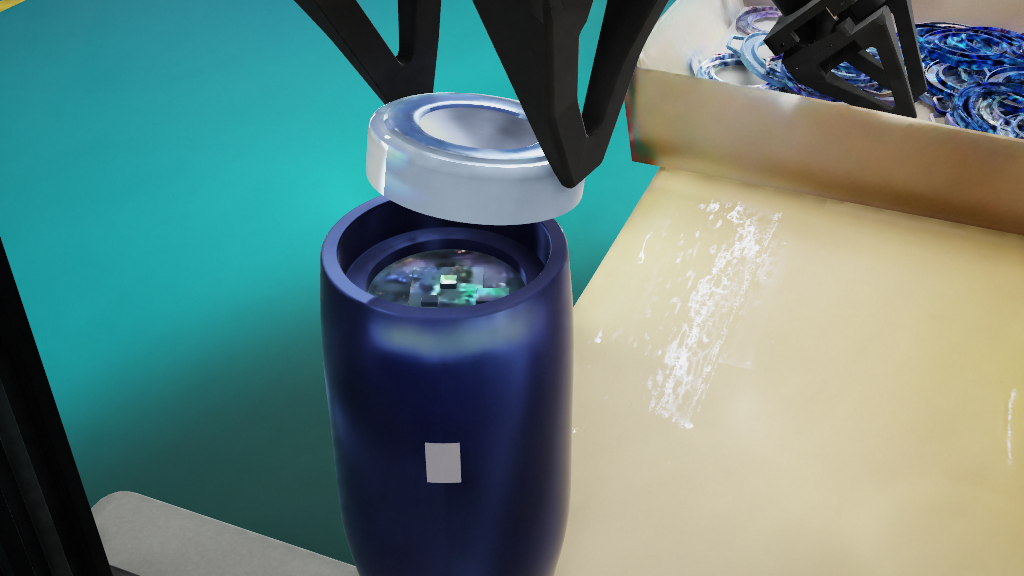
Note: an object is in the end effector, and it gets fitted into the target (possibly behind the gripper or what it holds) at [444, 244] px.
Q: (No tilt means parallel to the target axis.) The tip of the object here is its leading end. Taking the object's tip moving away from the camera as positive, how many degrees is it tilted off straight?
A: -7°
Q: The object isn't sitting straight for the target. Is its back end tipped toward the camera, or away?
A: Away
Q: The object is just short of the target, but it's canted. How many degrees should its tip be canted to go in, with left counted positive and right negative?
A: -7°
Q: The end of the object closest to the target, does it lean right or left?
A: It leans left.
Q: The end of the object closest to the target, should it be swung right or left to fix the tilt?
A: It should be swung right.
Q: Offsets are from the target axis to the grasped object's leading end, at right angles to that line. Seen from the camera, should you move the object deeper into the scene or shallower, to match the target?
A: Deeper
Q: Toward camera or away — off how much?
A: 3.9 mm toward the camera.
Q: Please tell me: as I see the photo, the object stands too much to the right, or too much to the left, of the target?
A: Too much to the right
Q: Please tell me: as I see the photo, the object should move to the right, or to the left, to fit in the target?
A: To the left
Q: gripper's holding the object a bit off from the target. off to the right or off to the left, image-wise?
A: to the right
